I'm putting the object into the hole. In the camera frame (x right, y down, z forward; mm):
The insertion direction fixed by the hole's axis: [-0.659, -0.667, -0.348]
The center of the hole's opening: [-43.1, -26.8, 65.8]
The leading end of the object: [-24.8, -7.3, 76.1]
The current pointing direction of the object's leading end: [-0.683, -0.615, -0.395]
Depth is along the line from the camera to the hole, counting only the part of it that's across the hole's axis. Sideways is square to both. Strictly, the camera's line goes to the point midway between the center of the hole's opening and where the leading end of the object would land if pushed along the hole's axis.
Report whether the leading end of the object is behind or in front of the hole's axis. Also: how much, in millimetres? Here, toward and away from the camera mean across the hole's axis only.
0.5 mm behind

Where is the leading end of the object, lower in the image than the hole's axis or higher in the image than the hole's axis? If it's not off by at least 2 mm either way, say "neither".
neither

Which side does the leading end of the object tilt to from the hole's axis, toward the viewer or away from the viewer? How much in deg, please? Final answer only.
2° toward

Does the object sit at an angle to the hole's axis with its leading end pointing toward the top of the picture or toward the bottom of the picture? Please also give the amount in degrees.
3° down
